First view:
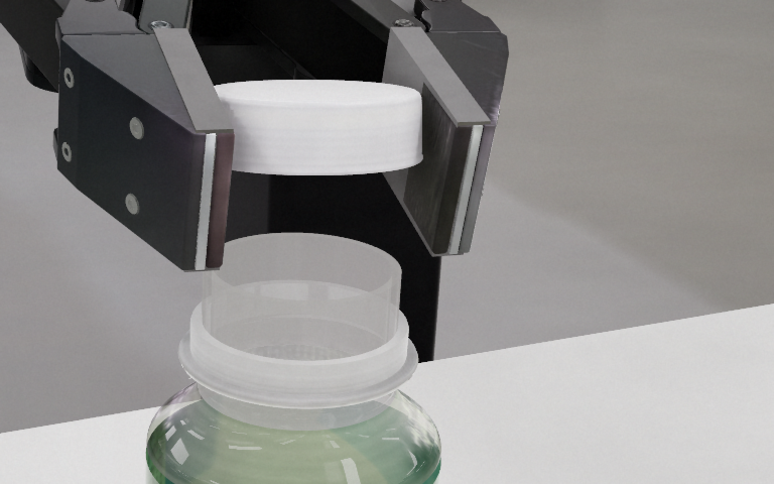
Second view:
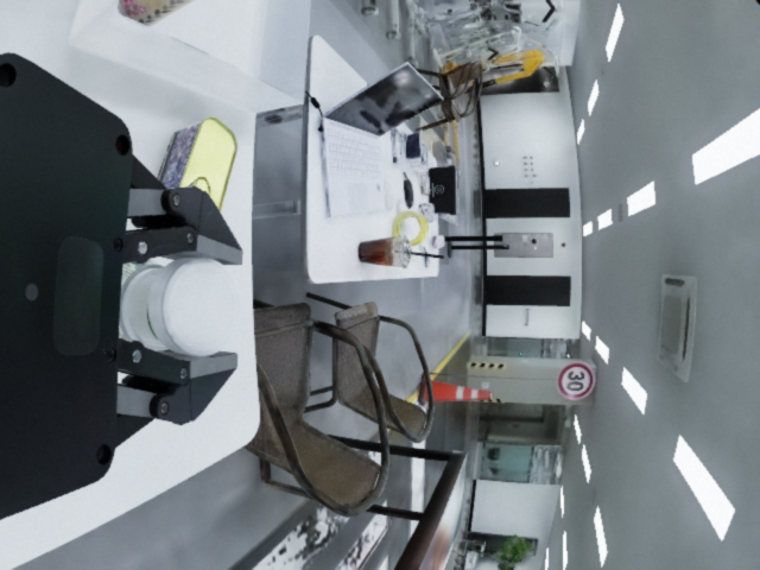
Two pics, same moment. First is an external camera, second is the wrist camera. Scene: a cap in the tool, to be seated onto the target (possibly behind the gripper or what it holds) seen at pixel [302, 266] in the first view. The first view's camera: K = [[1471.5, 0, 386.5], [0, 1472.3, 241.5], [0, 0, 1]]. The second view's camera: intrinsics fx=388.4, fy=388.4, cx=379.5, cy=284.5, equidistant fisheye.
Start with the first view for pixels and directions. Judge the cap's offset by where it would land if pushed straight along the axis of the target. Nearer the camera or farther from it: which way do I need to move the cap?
Nearer the camera.

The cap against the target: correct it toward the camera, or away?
toward the camera

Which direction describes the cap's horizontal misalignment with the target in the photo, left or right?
Right

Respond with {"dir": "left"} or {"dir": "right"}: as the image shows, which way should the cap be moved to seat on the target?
{"dir": "left"}

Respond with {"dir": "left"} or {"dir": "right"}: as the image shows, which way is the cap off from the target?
{"dir": "right"}

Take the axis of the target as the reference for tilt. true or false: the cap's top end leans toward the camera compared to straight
false

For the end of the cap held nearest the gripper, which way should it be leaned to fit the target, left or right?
right

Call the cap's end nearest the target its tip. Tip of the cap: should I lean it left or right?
Left.
